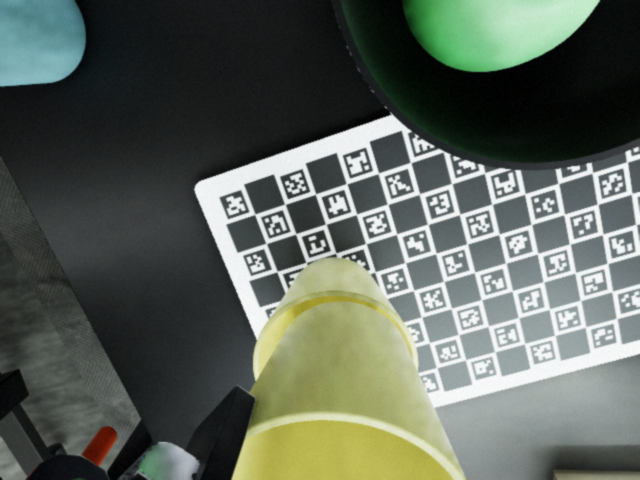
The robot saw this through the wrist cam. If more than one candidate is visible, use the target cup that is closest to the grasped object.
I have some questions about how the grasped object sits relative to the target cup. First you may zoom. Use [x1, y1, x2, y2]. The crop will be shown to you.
[130, 90, 520, 480]
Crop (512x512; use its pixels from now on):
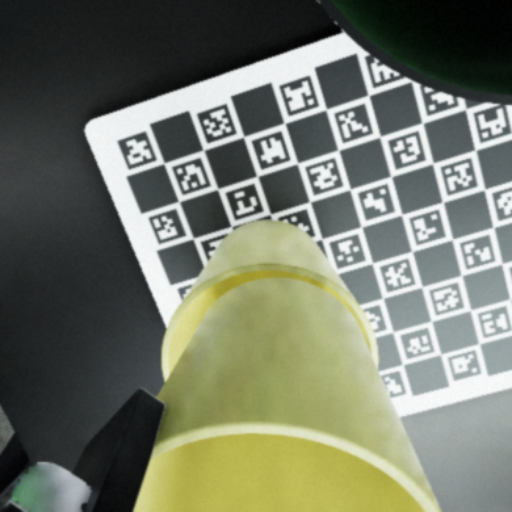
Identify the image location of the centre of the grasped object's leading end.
(279, 350)
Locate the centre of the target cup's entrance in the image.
(269, 364)
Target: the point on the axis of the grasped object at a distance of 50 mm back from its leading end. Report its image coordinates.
(272, 462)
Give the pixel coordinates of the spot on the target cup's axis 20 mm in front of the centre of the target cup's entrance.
(269, 399)
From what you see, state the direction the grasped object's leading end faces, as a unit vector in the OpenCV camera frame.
[0.08, -0.32, 0.94]
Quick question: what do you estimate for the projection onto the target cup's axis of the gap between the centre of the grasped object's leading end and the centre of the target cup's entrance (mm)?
4.8 mm
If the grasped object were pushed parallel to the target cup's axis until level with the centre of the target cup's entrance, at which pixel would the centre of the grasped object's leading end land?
(278, 343)
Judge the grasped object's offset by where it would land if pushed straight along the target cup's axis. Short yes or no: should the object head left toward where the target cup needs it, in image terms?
Yes
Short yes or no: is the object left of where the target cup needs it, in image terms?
No
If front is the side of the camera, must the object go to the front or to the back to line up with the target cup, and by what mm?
To the back, 8.5 mm.
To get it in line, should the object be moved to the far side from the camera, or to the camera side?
To the far side from the camera, 8.5 mm.
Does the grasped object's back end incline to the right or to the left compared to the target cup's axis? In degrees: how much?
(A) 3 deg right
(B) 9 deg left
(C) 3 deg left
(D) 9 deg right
C
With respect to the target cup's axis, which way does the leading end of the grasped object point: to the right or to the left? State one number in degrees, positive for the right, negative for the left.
3
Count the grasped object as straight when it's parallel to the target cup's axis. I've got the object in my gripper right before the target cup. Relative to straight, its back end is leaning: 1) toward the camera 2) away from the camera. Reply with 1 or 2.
2
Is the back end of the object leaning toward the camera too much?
No
